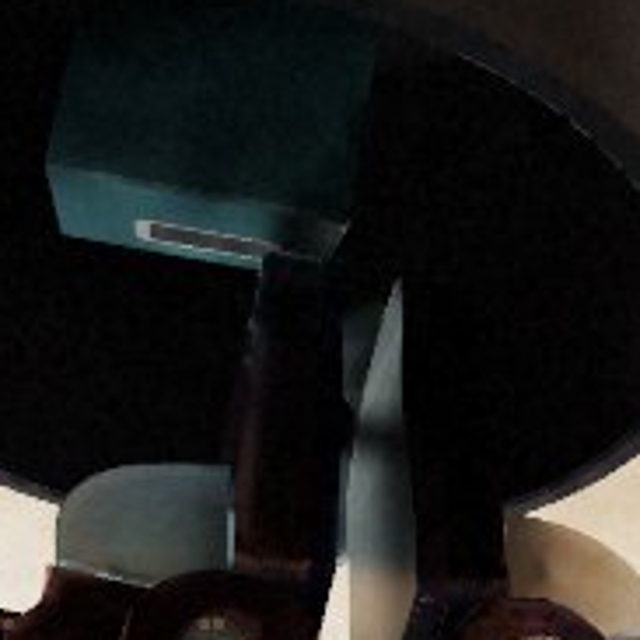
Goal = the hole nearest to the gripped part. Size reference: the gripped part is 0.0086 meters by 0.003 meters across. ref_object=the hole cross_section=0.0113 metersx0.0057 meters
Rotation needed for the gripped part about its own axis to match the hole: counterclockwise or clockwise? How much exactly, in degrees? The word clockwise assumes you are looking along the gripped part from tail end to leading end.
Clockwise, 11.2 degrees
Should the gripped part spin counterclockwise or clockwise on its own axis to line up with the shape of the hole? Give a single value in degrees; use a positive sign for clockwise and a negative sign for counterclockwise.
11.2
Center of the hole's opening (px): [208, 241]
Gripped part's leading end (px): [350, 281]
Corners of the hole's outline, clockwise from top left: [149, 223], [269, 244], [264, 259], [149, 238]
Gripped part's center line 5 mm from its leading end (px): [343, 332]
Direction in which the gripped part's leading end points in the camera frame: [0.13, -0.94, 0.32]
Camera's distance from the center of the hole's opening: 13.6 cm
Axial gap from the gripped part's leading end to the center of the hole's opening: 1.4 mm
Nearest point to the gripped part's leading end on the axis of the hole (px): [205, 256]
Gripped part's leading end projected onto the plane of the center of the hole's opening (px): [352, 267]
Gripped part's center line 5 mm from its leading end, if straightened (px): [343, 332]
